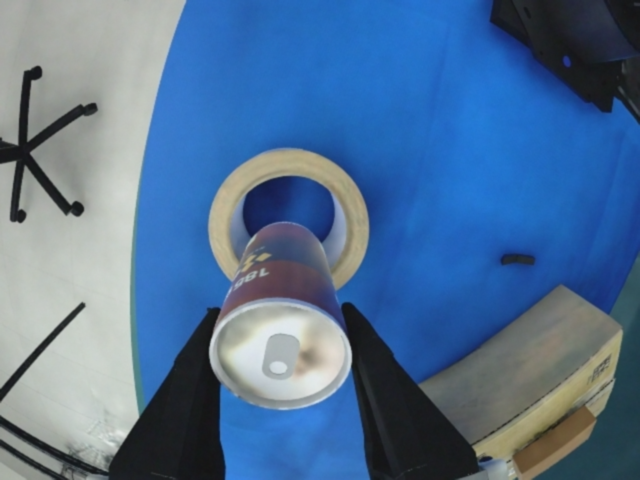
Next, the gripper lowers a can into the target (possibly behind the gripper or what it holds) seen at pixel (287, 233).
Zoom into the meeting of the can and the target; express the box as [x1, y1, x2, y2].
[100, 70, 470, 440]
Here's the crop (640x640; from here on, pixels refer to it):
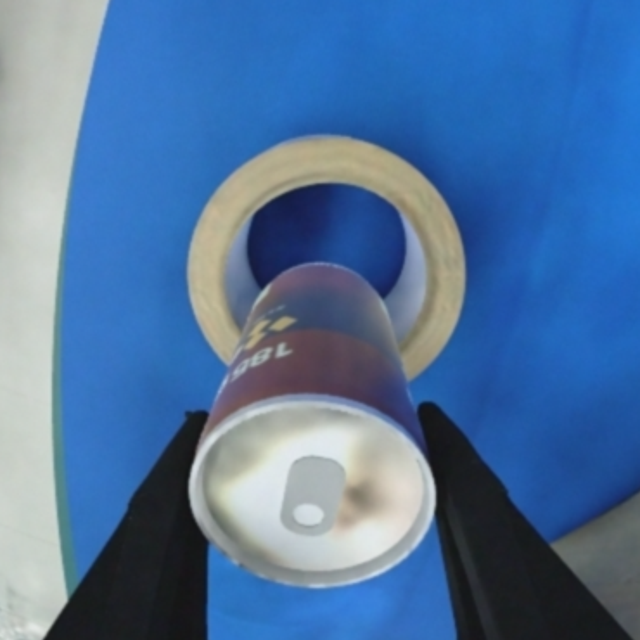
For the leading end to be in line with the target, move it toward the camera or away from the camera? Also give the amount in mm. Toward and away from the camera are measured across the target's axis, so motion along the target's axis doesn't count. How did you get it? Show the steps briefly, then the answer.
Leading end at [320, 326], target at [325, 282]
Gap along the axis ≈ 4.3 mm
Pushed straight in, it lands at [320, 322]
Its miss has a component of 40.0 px away from the camera
Scale that way ≈ 2.47 px/mm
Offset = 40.0 / 2.47 = 16.2 mm
So: Toward, 16.2 mm
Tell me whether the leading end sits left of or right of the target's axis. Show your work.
Leading end at [320, 326], target at [325, 282]
Gap along the axis ≈ 4.3 mm
Pushed straight in, it lands at [320, 322]
Its miss has a component of 3.4 px left
Scale that way ≈ 2.63 px/mm
Offset = 3.4 / 2.63 = 1.3 mm
So: Left
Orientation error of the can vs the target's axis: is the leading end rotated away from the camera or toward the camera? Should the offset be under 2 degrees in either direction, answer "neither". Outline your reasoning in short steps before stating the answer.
If it were straight, the can would be seen about 22° from end-on
It's seen about 21° from end-on
Its rear end leans 22 - 21 = 1° toward the camera, so its leading end points away from the camera
So: neither
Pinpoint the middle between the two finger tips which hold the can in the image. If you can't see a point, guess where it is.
[313, 425]
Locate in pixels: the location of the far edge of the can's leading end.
[318, 385]
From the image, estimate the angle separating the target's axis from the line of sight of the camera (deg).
18 degrees
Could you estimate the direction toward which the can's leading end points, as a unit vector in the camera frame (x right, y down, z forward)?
[-0.09, -0.30, 0.95]
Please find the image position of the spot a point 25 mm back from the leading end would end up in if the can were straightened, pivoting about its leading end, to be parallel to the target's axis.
[319, 355]
